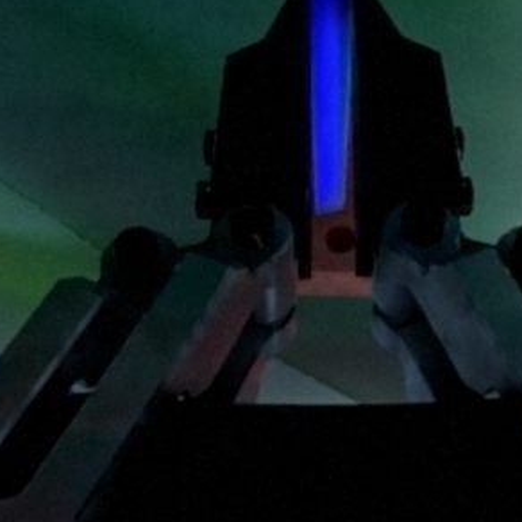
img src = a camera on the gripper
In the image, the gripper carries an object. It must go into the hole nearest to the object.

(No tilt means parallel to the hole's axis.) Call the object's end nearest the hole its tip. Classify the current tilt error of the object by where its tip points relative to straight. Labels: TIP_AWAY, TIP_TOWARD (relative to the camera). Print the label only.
TIP_AWAY
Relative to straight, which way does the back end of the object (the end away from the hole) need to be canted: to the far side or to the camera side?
Far side
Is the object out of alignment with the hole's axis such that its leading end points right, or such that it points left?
Right
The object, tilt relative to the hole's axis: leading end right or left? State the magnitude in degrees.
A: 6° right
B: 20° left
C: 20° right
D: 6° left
A
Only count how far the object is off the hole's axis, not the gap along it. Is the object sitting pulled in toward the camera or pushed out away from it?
Pushed out away from the camera, 4.8 mm.
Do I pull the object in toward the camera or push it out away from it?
Pull it in toward the camera, 4.8 mm.
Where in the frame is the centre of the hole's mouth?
[340, 239]
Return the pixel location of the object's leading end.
[329, 211]
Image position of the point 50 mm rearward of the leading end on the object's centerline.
[330, 133]
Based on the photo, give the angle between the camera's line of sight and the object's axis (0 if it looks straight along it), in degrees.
22°
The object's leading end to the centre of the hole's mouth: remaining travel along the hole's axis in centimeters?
0.69 cm
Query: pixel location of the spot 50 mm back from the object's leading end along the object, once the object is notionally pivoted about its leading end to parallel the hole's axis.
[353, 132]
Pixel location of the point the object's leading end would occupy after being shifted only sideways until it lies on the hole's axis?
[343, 231]
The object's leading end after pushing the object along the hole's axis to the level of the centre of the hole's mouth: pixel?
[327, 219]
